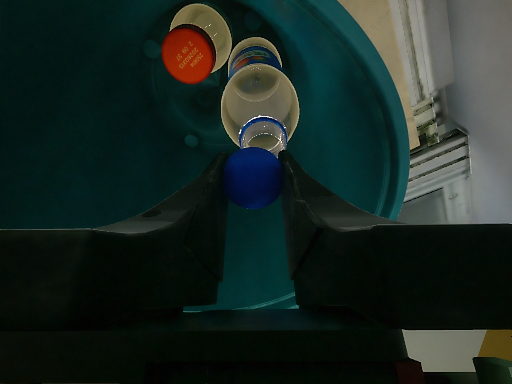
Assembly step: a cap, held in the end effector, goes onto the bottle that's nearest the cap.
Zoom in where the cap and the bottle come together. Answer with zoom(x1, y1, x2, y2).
zoom(180, 100, 300, 220)
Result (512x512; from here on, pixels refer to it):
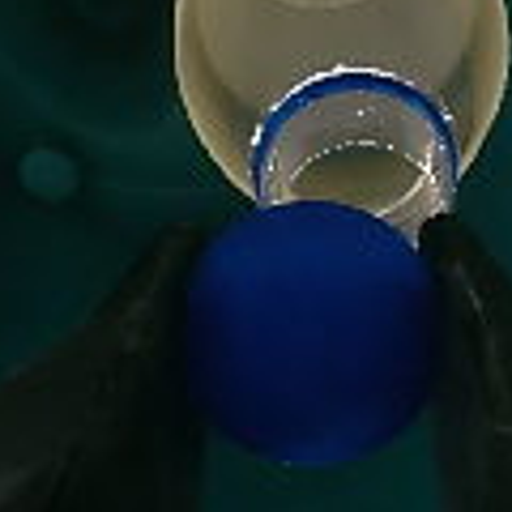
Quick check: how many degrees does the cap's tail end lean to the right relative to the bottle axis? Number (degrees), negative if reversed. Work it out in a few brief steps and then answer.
Leading end at [311, 312]
10 mm back along its center line: [312, 356]
If it were straight, that would be at [313, 361]
The difference has a component of 0.7 px to the left
At about 8.61 px/mm, that's 0.7 / 8.61 = 0.1 mm
Its tail end leans asin(0.1 / 10) = 1° that way, so its leading end points to the right
So: -1
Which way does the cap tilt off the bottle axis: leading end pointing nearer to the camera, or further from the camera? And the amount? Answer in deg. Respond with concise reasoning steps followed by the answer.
If it were straight, the cap would be seen about 34° from end-on
It's seen about 31° from end-on
Its tail end leans 34 - 31 = 3° nearer to the camera, so its leading end points further from the camera
So: 3° further
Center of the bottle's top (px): [359, 218]
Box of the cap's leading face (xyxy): [187, 199, 434, 412]
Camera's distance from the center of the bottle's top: 15.5 cm
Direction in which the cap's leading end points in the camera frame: [-0.02, -0.57, 0.82]
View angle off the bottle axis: 30°
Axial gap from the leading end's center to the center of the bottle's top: 23.2 mm
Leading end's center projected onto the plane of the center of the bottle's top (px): [307, 219]
